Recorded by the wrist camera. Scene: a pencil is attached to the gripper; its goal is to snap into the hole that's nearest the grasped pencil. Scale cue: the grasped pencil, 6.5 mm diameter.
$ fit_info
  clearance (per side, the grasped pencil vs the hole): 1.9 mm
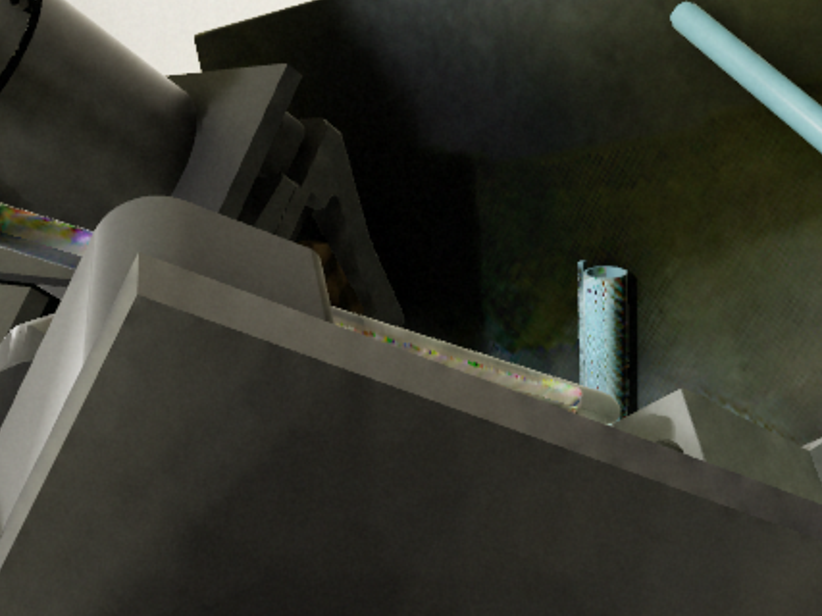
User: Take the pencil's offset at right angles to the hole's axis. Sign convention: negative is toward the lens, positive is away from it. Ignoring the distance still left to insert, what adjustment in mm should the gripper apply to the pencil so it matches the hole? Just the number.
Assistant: -2

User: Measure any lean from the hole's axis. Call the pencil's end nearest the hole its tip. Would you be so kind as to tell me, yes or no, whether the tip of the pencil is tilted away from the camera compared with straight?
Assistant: No

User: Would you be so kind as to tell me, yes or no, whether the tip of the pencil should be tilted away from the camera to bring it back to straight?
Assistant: Yes

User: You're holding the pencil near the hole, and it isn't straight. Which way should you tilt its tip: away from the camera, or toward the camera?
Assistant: away

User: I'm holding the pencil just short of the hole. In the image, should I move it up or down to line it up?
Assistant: down

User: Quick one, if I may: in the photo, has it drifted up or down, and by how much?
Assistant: Up, 5 mm

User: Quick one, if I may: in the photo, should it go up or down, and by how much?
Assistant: Down, 5 mm

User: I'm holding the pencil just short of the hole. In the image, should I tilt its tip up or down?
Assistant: Down

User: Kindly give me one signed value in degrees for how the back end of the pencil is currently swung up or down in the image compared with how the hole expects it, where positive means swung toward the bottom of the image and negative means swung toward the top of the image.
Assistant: +5°

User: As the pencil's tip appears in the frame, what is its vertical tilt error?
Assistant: Tip tilted up
